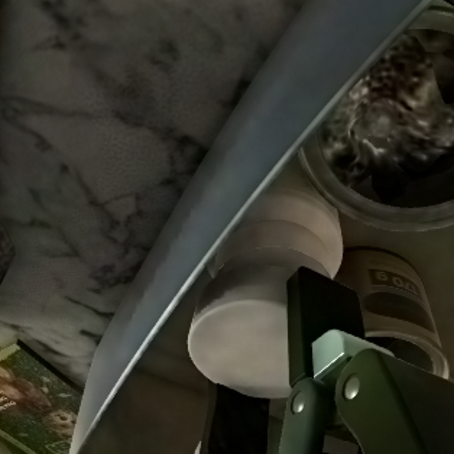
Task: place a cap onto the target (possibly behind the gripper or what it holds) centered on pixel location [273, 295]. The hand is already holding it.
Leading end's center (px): (267, 319)
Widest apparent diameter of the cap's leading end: 143 px
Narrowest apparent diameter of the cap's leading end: 98 px
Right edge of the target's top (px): (334, 296)
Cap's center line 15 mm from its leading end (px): (262, 355)
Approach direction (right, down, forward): [0.06, -0.77, 0.64]
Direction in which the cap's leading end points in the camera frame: [0.14, -0.77, 0.62]
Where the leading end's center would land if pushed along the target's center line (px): (267, 301)
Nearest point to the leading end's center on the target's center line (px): (273, 313)
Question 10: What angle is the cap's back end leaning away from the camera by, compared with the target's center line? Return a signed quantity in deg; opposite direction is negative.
1
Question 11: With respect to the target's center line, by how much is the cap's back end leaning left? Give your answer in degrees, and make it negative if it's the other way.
4
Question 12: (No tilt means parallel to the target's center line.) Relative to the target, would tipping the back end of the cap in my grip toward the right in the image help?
Yes
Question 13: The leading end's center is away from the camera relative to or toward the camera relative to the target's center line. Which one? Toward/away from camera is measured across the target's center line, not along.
Away
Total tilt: 4°
